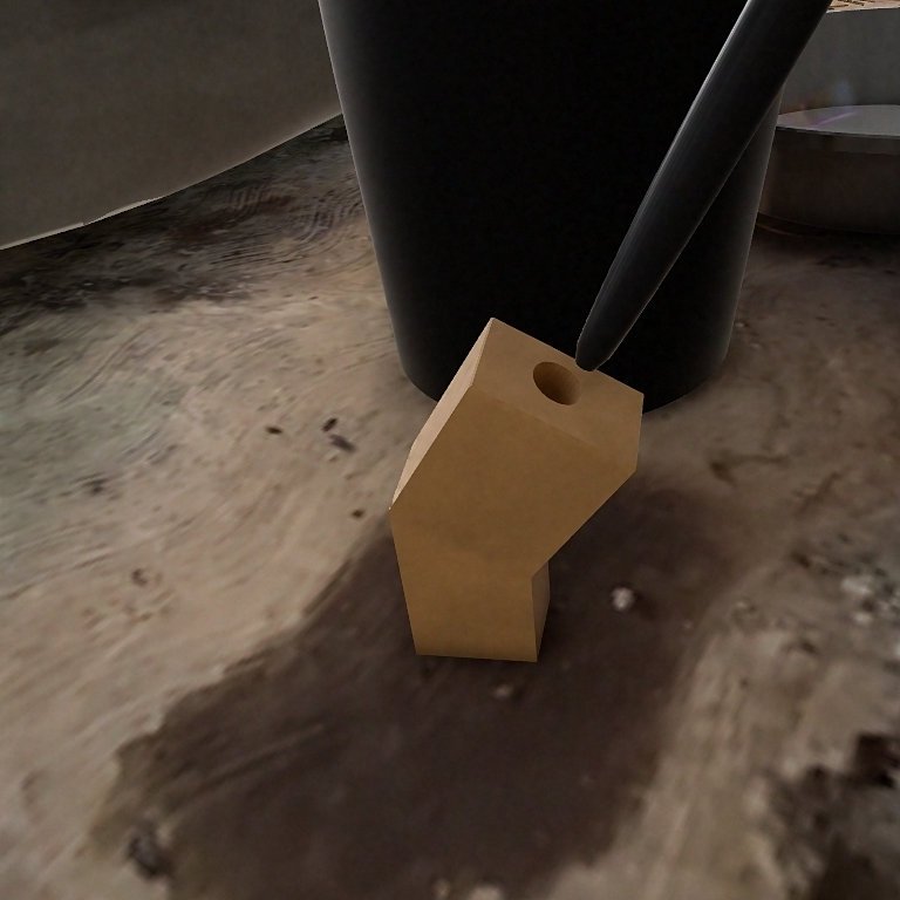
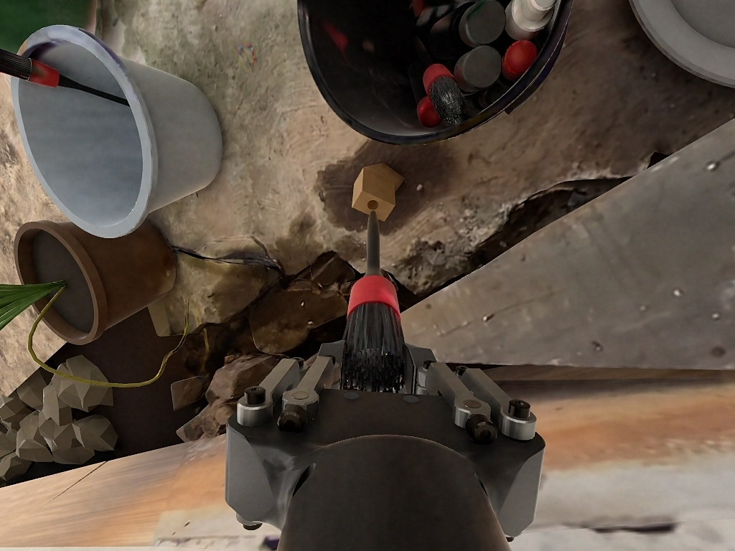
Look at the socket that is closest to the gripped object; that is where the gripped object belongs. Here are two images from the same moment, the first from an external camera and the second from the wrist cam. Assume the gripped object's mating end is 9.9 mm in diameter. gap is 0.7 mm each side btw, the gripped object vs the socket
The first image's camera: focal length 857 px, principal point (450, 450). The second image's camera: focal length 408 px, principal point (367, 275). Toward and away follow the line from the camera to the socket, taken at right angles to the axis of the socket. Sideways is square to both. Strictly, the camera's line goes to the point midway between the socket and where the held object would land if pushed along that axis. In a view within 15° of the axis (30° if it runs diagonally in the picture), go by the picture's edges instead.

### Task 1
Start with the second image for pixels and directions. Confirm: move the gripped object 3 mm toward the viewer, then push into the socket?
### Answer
No. Swing the gripped object's tail end 12° away from the viewer, pivoting on its leading end. Then make that move, and slide it straight in.
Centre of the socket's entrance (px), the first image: (557, 383)
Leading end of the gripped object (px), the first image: (585, 364)
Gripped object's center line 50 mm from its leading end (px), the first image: (725, 115)
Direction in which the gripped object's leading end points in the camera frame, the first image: [-0.36, 0.73, 0.58]
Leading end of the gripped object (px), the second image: (373, 212)
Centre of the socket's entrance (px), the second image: (372, 205)
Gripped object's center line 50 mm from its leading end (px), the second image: (373, 234)
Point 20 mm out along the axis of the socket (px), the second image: (372, 216)
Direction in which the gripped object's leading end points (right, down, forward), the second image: [0.01, -0.52, 0.86]
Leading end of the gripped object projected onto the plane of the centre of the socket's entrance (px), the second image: (373, 207)
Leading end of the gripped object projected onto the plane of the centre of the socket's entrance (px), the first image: (562, 393)
